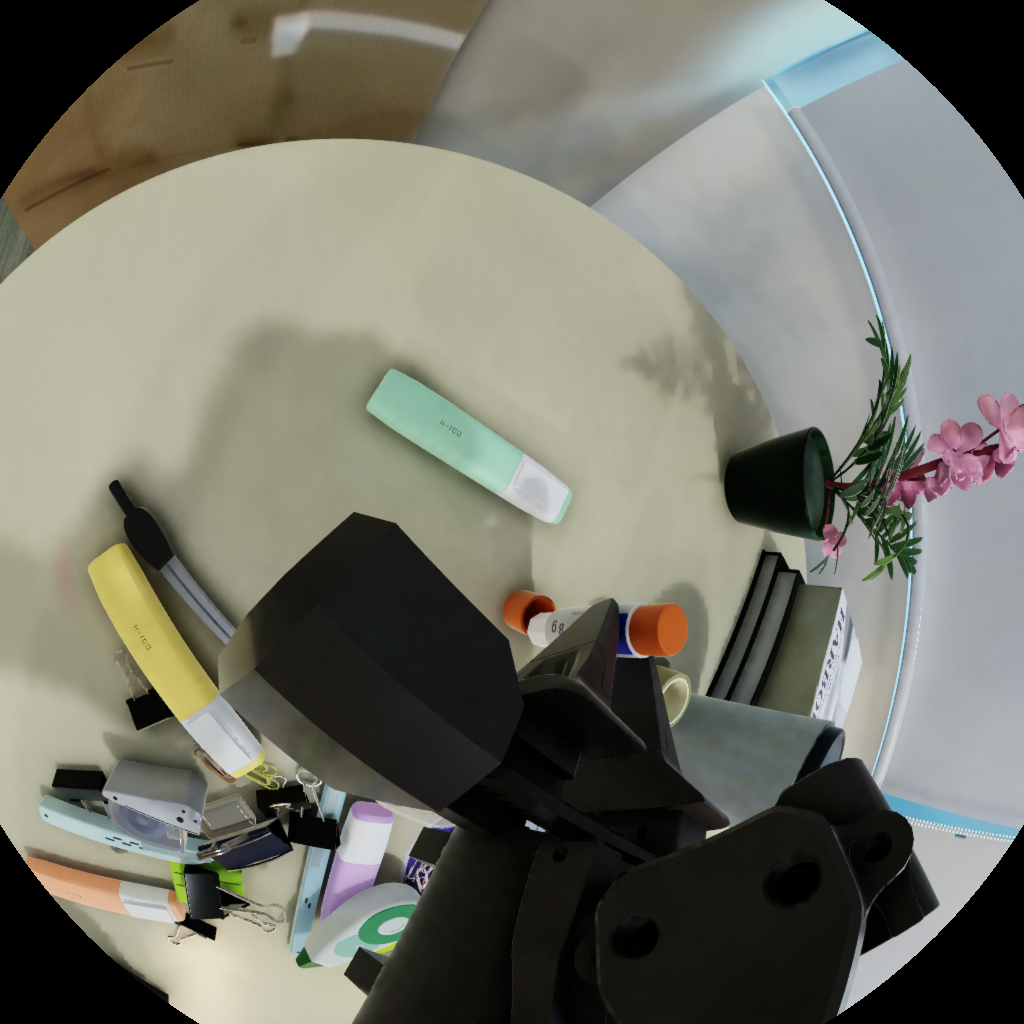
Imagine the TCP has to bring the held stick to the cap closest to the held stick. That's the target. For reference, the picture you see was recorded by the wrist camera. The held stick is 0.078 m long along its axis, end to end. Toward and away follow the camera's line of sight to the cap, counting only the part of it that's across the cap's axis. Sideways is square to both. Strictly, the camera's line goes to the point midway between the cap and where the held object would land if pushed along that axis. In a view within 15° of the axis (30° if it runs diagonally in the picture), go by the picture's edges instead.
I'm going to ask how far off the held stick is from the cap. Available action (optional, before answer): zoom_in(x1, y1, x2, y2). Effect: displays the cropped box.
zoom_in(490, 580, 590, 680)
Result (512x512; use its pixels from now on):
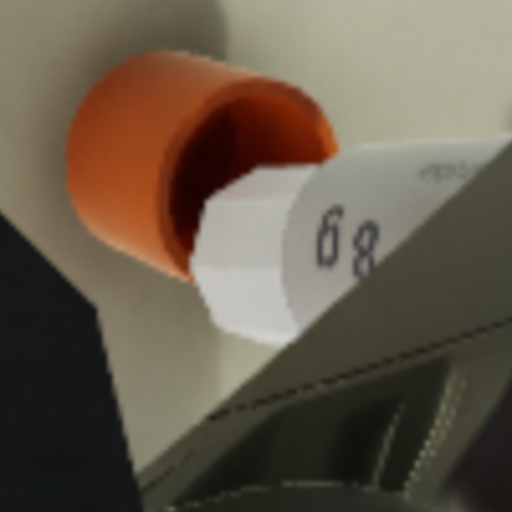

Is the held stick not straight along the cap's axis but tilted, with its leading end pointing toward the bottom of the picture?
yes

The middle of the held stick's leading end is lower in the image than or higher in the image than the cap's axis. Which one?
lower

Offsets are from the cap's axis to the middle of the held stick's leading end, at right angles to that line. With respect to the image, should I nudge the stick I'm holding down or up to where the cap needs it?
up

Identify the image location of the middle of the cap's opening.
(250, 187)

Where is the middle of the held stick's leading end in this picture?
(264, 256)

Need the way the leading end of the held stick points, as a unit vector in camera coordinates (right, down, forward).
[-0.52, 0.22, 0.83]

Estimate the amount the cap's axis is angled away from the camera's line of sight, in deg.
36

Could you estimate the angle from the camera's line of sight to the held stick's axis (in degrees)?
35

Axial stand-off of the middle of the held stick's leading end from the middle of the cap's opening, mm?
4 mm

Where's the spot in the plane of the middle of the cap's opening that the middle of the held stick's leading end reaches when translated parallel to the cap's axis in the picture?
(240, 246)
